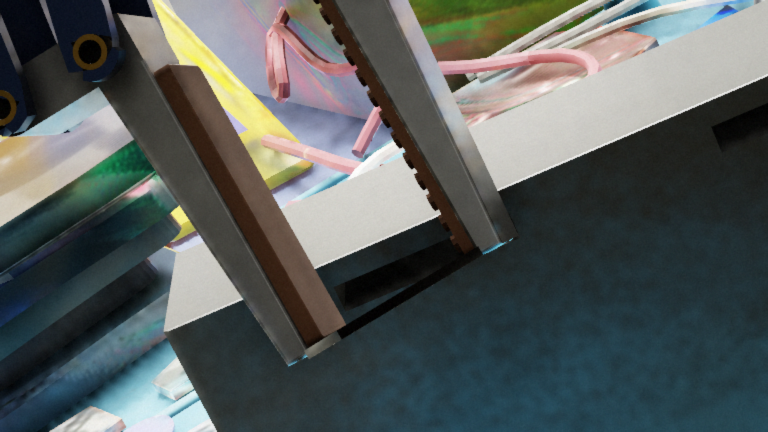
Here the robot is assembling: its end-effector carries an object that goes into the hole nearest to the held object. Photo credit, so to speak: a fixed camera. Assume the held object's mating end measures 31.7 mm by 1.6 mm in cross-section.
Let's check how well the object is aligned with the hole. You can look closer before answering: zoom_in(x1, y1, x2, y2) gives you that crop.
zoom_in(300, 112, 620, 432)
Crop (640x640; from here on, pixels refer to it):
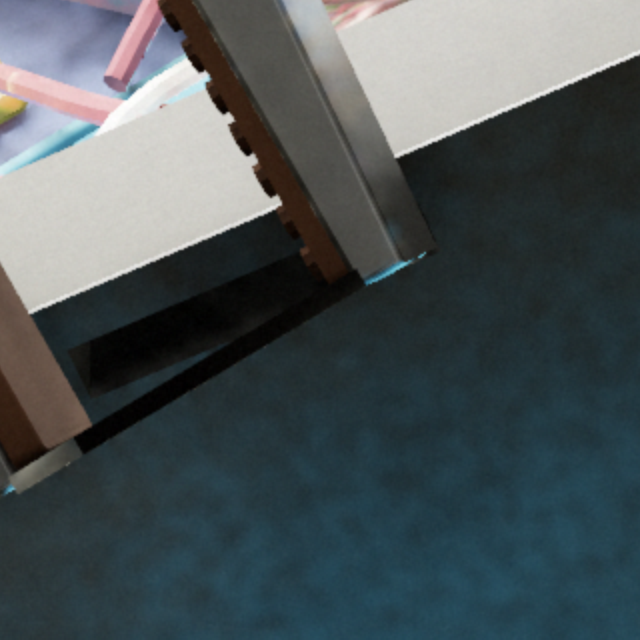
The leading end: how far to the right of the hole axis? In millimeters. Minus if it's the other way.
+0.6
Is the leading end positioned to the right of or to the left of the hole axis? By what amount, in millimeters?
right, 0.6 mm
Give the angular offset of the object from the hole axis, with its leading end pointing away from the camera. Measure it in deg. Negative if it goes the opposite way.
+19
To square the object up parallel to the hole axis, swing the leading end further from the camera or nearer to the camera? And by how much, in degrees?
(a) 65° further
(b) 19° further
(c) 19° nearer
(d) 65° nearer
c
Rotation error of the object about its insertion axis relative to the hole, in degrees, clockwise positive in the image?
-9
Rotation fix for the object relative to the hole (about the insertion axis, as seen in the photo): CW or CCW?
CW
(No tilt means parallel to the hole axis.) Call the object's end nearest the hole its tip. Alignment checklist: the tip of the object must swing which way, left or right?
left
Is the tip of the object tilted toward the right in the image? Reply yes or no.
yes
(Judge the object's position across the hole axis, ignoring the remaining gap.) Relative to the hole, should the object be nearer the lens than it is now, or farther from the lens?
Nearer
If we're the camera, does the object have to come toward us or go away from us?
toward us
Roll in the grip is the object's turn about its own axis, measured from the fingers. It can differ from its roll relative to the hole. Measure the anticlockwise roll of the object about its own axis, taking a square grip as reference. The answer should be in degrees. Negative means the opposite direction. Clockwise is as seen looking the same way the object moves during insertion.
+1
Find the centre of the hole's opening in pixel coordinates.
[253, 301]
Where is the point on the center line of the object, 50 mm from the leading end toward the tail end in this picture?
[172, 389]
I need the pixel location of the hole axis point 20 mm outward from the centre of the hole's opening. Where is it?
[263, 387]
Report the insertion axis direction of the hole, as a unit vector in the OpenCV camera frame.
[-0.03, -0.36, 0.93]
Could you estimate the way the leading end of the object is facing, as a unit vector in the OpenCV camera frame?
[0.17, -0.06, 0.98]
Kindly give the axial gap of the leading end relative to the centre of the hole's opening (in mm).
4.5 mm
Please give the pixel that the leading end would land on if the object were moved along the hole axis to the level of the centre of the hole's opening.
[261, 317]
